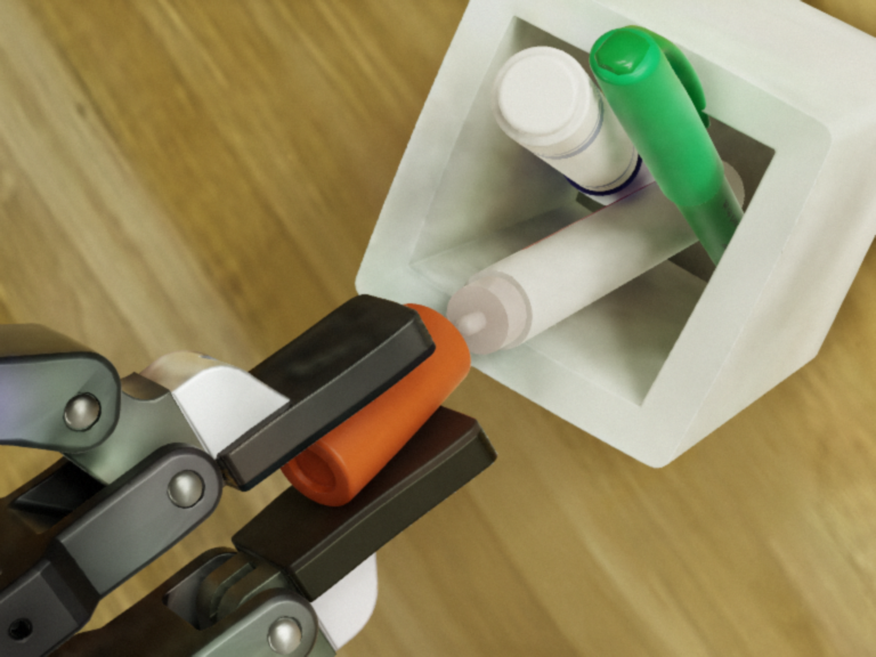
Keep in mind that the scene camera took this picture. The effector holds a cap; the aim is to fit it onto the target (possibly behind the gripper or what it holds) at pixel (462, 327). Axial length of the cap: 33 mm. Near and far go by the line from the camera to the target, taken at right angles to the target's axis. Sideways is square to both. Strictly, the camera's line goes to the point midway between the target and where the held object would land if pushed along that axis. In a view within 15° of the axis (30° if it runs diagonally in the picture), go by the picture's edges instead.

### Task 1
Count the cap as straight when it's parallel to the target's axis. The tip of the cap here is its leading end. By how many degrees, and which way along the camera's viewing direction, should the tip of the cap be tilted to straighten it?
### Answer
22.8° away from the camera

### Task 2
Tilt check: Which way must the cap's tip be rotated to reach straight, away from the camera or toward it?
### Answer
The tip must be rotated 22.8° away from the camera.

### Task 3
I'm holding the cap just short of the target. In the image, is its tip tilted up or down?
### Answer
Up
